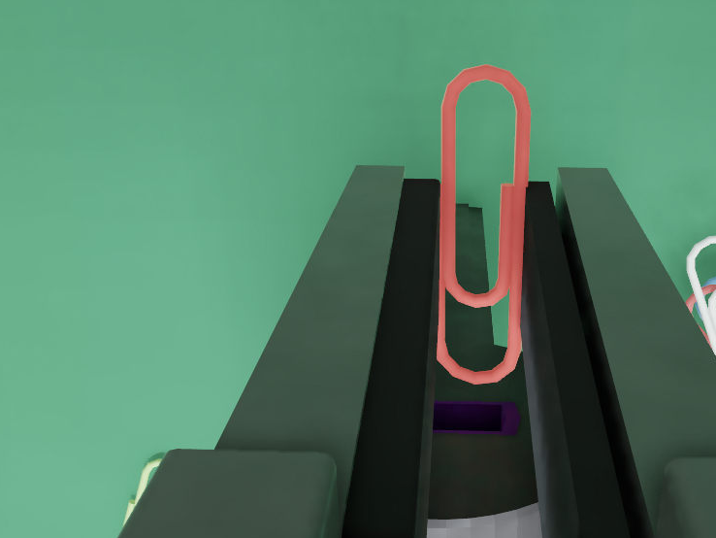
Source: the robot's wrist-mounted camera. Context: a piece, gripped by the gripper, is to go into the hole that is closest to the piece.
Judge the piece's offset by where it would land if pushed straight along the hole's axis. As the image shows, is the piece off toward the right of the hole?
Yes
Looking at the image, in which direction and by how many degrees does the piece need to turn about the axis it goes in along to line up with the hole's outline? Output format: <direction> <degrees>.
counterclockwise 12
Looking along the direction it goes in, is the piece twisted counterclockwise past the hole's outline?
No.
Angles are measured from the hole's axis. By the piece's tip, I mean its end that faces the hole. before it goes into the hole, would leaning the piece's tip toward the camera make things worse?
yes
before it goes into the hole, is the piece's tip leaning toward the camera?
yes
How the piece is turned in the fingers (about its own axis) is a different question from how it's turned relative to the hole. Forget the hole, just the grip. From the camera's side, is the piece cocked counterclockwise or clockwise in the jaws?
clockwise
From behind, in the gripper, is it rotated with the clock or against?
with
